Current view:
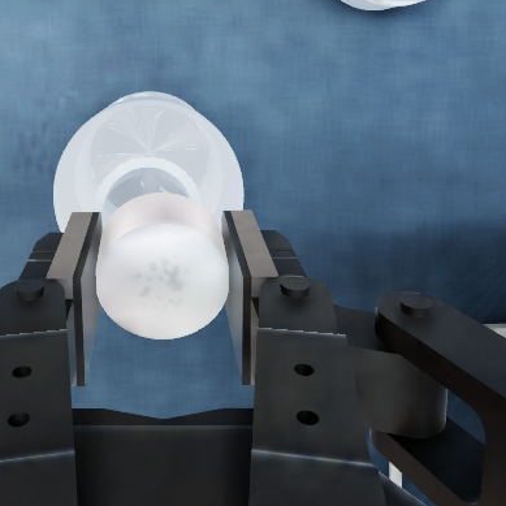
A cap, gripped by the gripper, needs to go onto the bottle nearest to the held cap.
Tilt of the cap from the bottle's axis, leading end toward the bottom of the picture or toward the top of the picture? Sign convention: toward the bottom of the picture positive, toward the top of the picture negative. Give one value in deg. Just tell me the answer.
-15

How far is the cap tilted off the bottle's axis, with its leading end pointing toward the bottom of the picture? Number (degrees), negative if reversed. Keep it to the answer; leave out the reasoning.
-15

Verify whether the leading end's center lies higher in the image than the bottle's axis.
No

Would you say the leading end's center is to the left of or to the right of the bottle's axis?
Right

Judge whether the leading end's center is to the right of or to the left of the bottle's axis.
Right
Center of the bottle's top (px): (147, 211)
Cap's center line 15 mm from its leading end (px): (162, 284)
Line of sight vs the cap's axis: 30°
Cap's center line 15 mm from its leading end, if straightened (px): (162, 267)
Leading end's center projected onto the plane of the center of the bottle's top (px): (160, 223)
